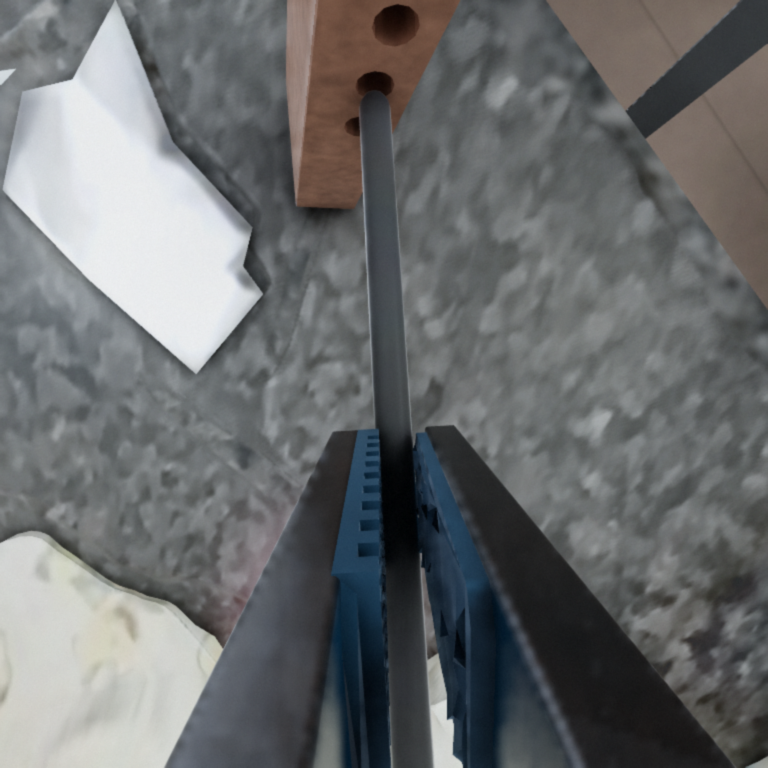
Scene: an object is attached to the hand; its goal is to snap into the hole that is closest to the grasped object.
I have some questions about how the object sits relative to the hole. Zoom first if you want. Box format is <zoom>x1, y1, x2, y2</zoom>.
<zoom>260, 0, 480, 220</zoom>
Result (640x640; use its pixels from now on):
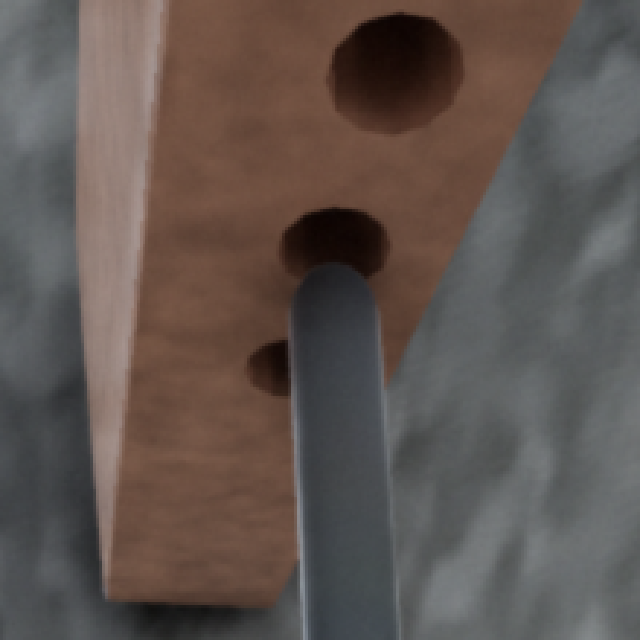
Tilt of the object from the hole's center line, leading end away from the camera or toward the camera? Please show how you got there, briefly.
If it were straight, the object would be seen about 58° from end-on
It's seen about 42° from end-on
Its back end leans 58 - 42 = 16° toward the camera, so its leading end points away from the camera
Answer: Away
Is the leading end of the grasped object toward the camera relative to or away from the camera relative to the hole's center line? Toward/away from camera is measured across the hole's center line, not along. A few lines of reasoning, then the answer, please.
Leading end at (332, 296), hole at (334, 250)
Gap along the axis ≈ 1.6 mm
Pushed straight in, it lands at (331, 275)
Its miss has a component of 24.9 px away from the camera
Scale that way ≈ 8.66 px/mm
Offset = 24.9 / 8.66 = 2.9 mm
Answer: Away
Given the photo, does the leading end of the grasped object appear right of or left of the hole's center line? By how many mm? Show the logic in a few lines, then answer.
Leading end at (332, 296), hole at (334, 250)
Gap along the axis ≈ 1.6 mm
Pushed straight in, it lands at (331, 275)
Its miss has a component of 4.8 px left
Scale that way ≈ 12.27 px/mm
Offset = 4.8 / 12.27 = 0.4 mm
Answer: Left, 0.4 mm
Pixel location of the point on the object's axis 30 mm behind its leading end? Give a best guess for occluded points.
(351, 621)
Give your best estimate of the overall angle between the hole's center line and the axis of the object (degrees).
16°
